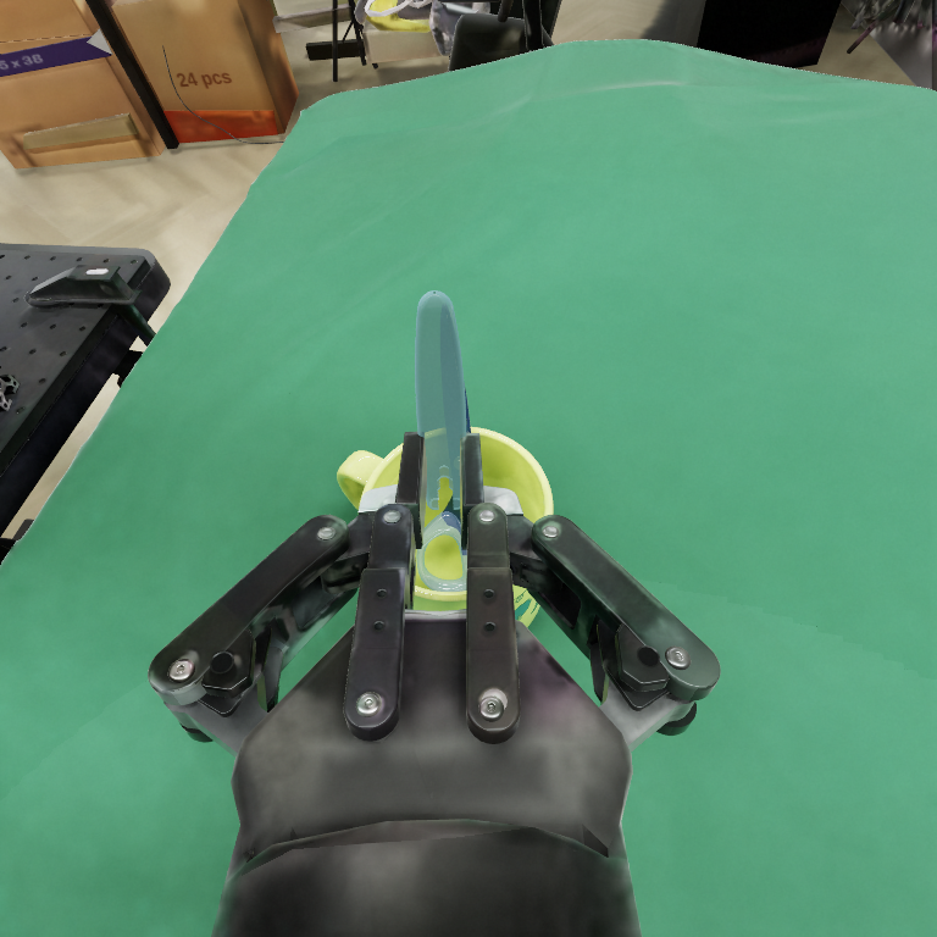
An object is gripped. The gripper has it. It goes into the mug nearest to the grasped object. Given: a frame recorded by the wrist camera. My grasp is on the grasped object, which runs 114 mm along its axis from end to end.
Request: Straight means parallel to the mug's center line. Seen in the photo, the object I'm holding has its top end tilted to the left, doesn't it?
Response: No

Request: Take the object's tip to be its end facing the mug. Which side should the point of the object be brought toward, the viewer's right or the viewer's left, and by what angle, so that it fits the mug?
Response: The viewer's right, 6°
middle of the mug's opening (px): (454, 504)
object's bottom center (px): (446, 503)
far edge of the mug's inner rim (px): (435, 433)
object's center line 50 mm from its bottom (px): (442, 436)
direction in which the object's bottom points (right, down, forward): [-0.01, 0.53, 0.85]
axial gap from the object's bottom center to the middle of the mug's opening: 1.7 mm
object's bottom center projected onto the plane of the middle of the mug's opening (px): (446, 505)
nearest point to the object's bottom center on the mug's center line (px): (453, 502)
